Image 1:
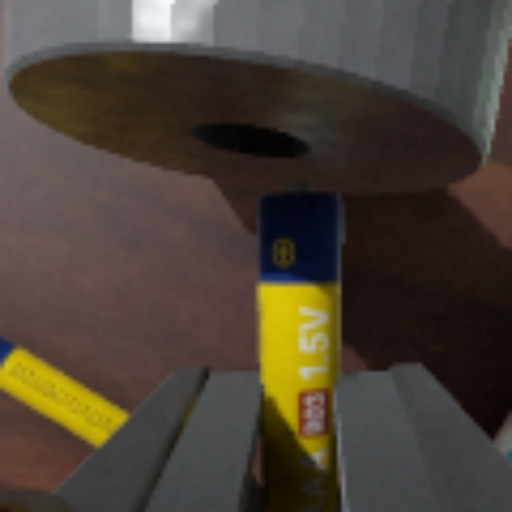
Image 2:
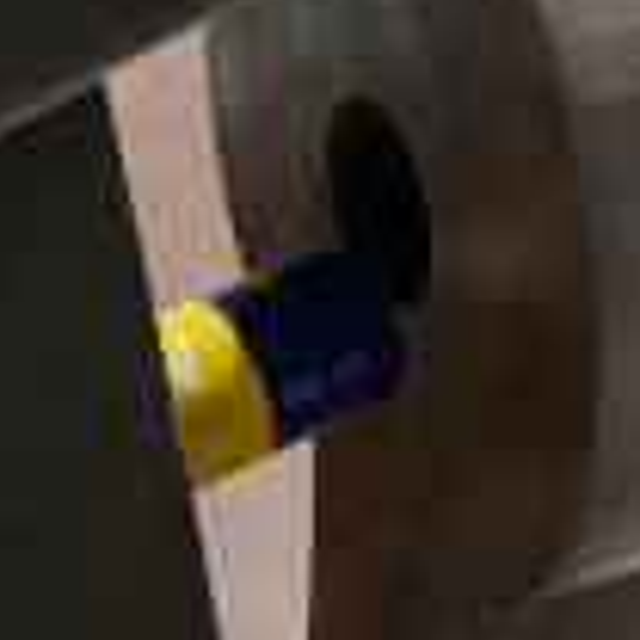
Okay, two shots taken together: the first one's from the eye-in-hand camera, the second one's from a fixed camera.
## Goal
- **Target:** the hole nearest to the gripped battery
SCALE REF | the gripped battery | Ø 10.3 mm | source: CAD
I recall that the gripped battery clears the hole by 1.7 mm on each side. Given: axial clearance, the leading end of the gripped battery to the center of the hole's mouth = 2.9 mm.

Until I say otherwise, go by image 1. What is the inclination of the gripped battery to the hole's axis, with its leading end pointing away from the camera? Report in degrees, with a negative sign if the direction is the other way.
-6
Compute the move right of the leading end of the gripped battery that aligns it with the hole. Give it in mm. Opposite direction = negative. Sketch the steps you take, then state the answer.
Leading end at [299, 182], hole at [250, 141]
Gap along the axis ≈ 2.9 mm
Pushed straight in, it lands at [302, 155]
Its miss has a component of 53.2 px right
Scale that way ≈ 8.67 px/mm
Offset = 53.2 / 8.67 = 6.1 mm
Answer: -6.1
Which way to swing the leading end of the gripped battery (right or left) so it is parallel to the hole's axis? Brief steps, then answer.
Leading end at [299, 182]
30 mm back along its center line: [299, 432]
If it were straight, that would be at [269, 434]
The difference has a component of 30.8 px right
At about 7.58 px/mm, that's 30.8 / 7.58 = 4.1 mm
Its rear end leans asin(4.1 / 30) = 8° that way, so its leading end points left
Answer: Right
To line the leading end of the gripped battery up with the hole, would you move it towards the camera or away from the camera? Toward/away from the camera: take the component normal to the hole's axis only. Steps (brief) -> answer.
Image 1: leading end at [299, 182], hole at [250, 141]
Image 2: leading end at [378, 309], hole at [376, 202]
Let g be the gap along the axis, d the offset away from image 1's camera, and s the offset to the right in image 1
s ≈ 6.1 mm
In image 1 it looks 3.5 mm out along the axis: 0.98 g + 0.22 d - 0.01 s = 3.5
In image 2 it looks 6.3 mm across the axis (down is positive): 0.77 d + 0.63 s = 6.3
Solving: g = 2.9 mm, d = 3.2 mm
Answer: Towards
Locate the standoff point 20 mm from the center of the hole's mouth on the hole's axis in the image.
[232, 324]
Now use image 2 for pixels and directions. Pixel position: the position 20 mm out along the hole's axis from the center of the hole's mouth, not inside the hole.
[83, 274]
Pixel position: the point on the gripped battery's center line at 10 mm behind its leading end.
[243, 373]
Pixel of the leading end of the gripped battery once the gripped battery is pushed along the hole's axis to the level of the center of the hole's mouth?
[419, 298]
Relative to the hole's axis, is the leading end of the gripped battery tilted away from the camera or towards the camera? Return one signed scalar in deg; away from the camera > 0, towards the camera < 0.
+2
